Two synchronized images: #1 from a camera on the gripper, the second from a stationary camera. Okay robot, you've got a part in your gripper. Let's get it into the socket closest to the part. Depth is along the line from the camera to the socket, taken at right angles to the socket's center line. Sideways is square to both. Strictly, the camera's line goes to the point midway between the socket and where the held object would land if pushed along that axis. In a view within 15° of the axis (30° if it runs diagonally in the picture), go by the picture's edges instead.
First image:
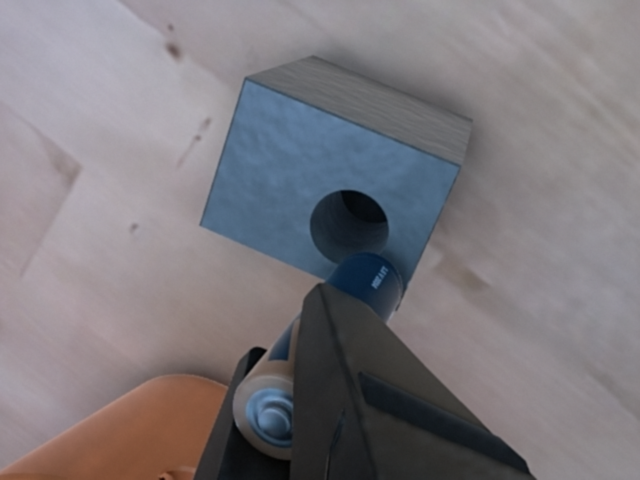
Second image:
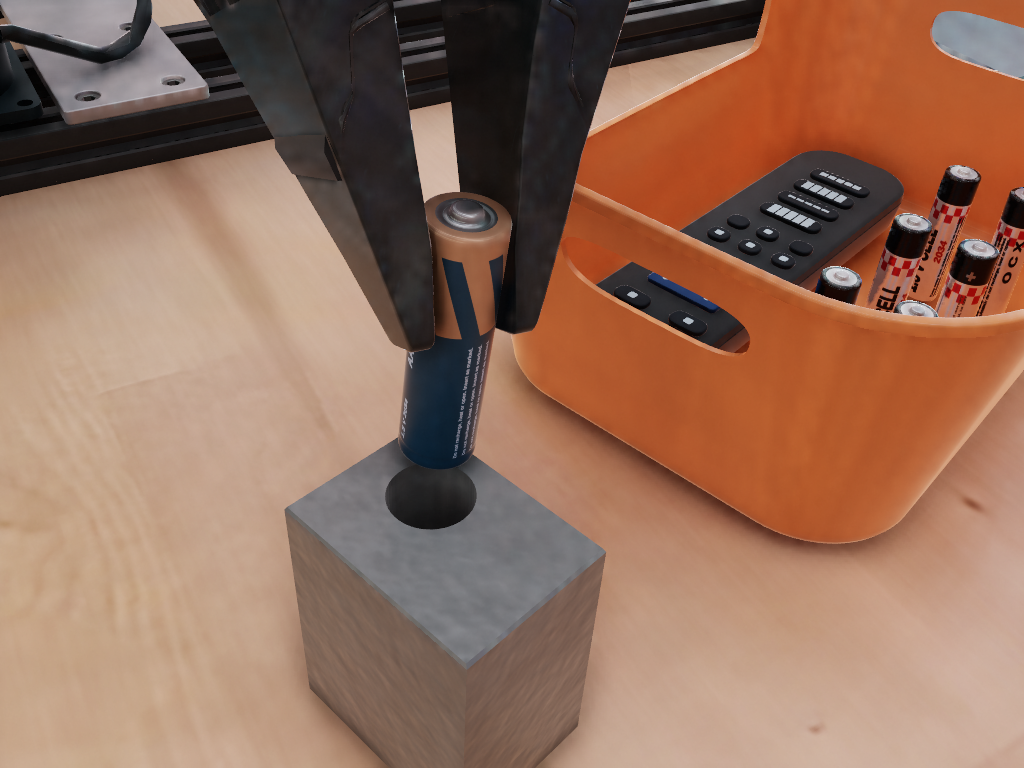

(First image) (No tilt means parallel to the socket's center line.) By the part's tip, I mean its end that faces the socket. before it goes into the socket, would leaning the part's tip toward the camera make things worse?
yes
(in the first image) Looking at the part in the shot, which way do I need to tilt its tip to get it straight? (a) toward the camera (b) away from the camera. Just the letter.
b
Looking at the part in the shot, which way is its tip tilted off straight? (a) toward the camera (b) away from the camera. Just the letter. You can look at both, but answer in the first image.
a
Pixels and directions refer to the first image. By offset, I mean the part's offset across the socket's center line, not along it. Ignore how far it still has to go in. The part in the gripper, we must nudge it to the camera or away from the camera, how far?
To the camera, 8 mm.
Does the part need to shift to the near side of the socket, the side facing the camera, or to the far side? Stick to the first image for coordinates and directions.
near
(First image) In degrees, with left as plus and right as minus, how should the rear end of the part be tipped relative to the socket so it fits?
-4°
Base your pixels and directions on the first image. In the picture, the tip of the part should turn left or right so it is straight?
left
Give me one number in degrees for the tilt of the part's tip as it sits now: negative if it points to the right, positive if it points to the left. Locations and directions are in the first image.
-4°
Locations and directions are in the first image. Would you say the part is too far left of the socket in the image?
No
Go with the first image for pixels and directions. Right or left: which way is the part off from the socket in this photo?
It's off to the right.
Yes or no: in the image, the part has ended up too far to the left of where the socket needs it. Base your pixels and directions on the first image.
No
